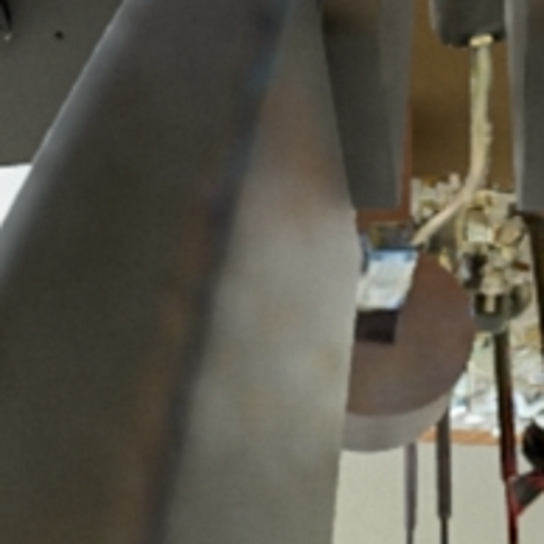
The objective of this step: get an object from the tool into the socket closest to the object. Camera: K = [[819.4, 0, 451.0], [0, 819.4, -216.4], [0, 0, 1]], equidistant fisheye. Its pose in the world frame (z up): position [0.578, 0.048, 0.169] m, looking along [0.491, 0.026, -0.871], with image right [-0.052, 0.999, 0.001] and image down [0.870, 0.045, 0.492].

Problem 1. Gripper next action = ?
Turn the object 16° clockwise, as seen from its tail end. Shift the object 3.4 mm to the far side. Then push it straight in.

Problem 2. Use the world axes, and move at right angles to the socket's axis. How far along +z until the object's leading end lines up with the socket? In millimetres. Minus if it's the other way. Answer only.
-3.3

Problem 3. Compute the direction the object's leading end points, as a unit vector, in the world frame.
[0.99, -0.10, 0.00]

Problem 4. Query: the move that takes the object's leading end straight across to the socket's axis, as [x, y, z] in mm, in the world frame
[0.1, 0.8, -3.3]

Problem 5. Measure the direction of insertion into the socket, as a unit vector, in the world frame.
[1.00, -0.09, 0.00]

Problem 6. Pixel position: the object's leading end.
(375, 292)

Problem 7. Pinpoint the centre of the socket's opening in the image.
(371, 323)

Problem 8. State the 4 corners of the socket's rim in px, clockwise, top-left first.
(346, 300), (400, 307), (397, 345), (341, 338)

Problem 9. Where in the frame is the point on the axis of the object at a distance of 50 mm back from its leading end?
(399, 184)

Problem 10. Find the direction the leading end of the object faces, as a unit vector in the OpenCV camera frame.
[-0.16, 0.86, 0.49]

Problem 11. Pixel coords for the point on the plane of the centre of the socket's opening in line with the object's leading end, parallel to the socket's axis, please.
(367, 333)

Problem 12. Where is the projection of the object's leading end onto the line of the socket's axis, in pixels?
(379, 280)

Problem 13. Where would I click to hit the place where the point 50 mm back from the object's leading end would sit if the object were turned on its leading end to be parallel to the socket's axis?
(395, 183)
